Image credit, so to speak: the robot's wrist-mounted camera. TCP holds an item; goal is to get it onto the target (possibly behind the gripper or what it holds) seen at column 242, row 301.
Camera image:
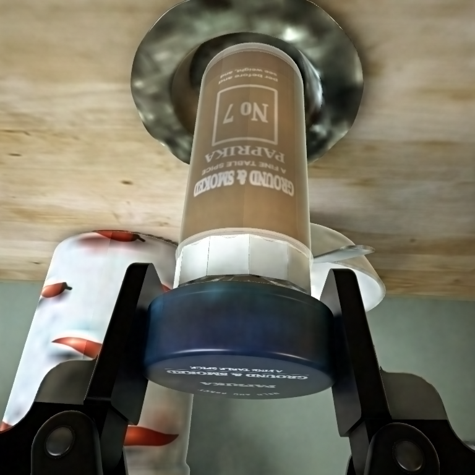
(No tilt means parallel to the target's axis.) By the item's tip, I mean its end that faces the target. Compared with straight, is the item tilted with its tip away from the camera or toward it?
It's tilted with its tip away from the camera.
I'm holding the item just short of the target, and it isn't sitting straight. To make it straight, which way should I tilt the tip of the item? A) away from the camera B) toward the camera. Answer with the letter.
B
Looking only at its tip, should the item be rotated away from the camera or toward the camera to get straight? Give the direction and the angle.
Toward the camera, 5°
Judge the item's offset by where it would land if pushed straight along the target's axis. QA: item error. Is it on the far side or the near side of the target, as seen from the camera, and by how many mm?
Near side, 12.7 mm
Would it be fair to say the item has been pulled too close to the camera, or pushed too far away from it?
pulled
